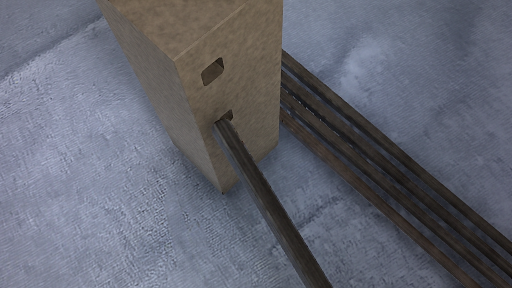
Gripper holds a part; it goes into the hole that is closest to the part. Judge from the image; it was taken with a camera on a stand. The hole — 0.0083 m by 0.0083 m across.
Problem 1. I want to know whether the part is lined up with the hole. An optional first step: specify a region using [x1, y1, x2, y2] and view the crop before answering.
[170, 70, 290, 190]
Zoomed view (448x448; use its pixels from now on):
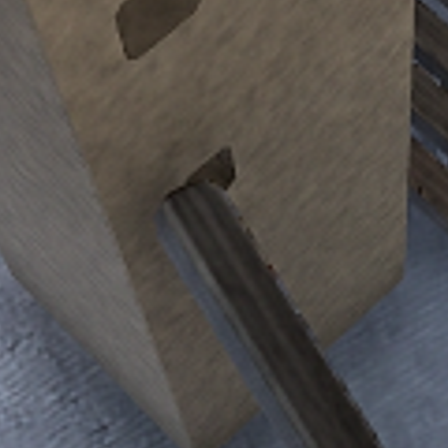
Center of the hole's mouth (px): x=202, y=188
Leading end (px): x=178, y=192
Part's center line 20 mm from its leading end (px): x=293, y=380
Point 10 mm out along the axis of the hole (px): x=272, y=254
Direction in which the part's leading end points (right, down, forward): [-0.52, -0.84, 0.16]
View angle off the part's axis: 76°
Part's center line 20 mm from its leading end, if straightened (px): x=332, y=339
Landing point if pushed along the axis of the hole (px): x=155, y=171
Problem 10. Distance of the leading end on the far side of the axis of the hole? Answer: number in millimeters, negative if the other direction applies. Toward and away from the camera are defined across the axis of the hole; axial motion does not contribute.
-11
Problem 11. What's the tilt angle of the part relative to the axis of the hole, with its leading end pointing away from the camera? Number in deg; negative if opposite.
-9
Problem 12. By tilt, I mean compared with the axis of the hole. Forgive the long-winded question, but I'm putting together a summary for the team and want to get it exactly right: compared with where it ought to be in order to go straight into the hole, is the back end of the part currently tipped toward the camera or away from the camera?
Away
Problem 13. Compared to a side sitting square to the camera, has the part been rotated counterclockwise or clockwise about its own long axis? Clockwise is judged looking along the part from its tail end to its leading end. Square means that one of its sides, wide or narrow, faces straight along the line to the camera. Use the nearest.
Clockwise
